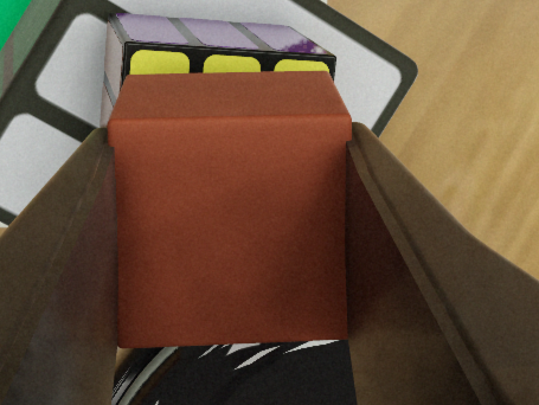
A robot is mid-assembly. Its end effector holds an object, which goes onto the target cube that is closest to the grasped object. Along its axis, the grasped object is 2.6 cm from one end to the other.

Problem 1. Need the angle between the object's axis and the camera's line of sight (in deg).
16

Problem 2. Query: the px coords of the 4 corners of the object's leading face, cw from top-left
[125, 73], [329, 69], [329, 260], [132, 267]

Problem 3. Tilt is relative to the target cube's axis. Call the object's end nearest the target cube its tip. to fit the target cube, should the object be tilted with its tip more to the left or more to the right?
left

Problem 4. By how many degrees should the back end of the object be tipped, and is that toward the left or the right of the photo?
9°, toward the right.

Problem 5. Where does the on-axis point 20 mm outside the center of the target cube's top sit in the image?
[253, 196]

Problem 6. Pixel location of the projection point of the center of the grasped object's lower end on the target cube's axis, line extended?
[233, 167]

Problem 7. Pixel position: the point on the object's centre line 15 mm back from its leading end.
[231, 204]

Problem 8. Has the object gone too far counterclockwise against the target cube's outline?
Yes

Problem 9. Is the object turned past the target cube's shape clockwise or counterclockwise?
counterclockwise

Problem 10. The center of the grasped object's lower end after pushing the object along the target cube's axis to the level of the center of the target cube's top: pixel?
[220, 155]

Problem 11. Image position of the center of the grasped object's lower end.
[230, 169]

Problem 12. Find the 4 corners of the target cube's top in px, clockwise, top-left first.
[124, 40], [338, 55], [316, 257], [107, 253]

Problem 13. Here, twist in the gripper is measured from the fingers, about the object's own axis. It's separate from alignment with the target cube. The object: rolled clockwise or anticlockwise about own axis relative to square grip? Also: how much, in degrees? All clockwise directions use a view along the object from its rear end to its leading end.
0 degrees

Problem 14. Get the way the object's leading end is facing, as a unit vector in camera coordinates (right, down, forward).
[-0.09, -0.21, 0.97]

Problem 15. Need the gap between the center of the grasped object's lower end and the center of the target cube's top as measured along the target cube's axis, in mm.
7.0

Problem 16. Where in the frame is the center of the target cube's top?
[224, 153]
